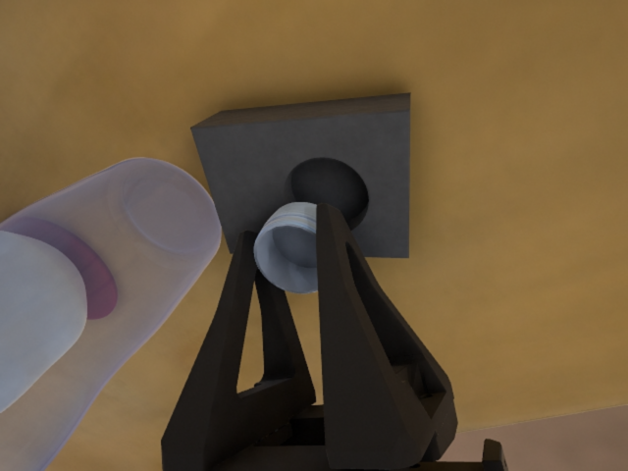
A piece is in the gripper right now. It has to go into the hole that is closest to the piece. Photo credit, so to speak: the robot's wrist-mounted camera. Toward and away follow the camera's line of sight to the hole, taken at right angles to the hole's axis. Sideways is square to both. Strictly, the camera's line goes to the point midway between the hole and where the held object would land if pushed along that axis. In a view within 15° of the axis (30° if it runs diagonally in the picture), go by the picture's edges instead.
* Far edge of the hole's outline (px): [310, 231]
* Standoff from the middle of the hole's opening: 2.7 mm
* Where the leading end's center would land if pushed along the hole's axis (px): [308, 233]

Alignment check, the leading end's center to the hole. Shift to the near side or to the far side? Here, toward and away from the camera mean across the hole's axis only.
Near side

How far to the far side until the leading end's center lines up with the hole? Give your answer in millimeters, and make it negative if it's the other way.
-18.2
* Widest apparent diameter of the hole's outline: 87 px
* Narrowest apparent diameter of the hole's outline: 76 px
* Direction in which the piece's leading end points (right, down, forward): [0.26, -0.48, 0.84]

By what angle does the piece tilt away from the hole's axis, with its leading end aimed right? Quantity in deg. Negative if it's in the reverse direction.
+3

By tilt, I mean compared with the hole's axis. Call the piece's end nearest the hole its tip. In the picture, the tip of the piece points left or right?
right
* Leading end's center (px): [306, 236]
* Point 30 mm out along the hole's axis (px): [306, 240]
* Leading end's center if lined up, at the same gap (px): [323, 202]
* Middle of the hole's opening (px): [325, 199]
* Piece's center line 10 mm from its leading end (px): [299, 248]
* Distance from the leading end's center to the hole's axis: 18.2 mm
